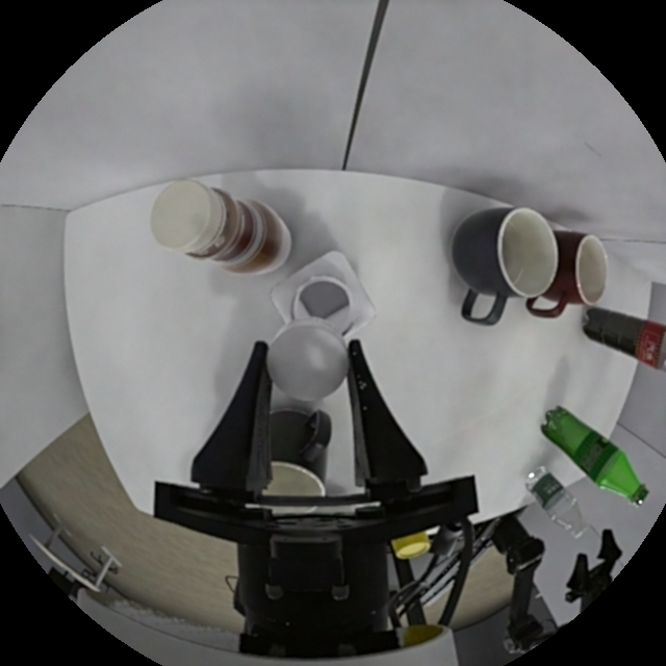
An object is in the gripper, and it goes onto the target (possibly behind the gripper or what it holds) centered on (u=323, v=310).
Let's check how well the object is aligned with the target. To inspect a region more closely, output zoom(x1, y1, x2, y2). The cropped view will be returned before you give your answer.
zoom(220, 240, 430, 450)
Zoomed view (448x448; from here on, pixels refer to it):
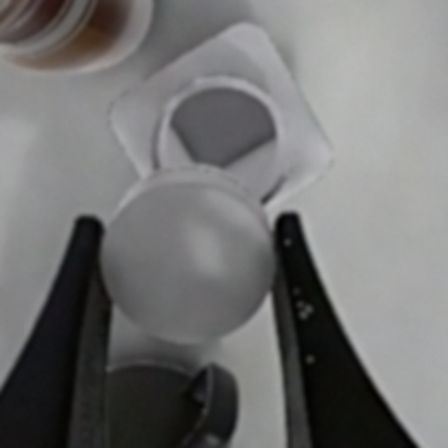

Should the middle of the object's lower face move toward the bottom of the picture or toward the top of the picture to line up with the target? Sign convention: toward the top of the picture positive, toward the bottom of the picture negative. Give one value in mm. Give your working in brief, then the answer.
Leading end at (191, 242), target at (221, 150)
Gap along the axis ≈ 4.2 mm
Pushed straight on, it lands at (191, 237)
Its miss has a component of 86.9 px toward the bottom of the picture
Scale that way ≈ 3.79 px/mm
Offset = 86.9 / 3.79 = 22.9 mm
So: 22.9

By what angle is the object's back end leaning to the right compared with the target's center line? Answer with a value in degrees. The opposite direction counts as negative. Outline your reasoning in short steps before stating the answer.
Leading end at (191, 242)
10 mm back along its center line: (188, 257)
If it were straight, that would be at (189, 256)
The difference has a component of 0.2 px to the left
At about 4.17 px/mm, that's 0.2 / 4.17 = 0.0 mm
Its back end leans asin(0.0 / 10) = 0° that way
So: 0

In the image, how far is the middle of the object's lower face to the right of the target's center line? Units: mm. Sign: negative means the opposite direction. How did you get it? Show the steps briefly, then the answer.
Leading end at (191, 242), target at (221, 150)
Gap along the axis ≈ 4.2 mm
Pushed straight on, it lands at (191, 237)
Its miss has a component of 31.5 px to the left
Scale that way ≈ 3.88 px/mm
Offset = 31.5 / 3.88 = 8.1 mm
So: -8.1
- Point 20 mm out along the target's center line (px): (222, 165)
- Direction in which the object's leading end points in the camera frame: [-0.04, -0.27, 0.96]
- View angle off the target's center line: 9 degrees
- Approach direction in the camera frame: [-0.04, -0.25, 0.97]
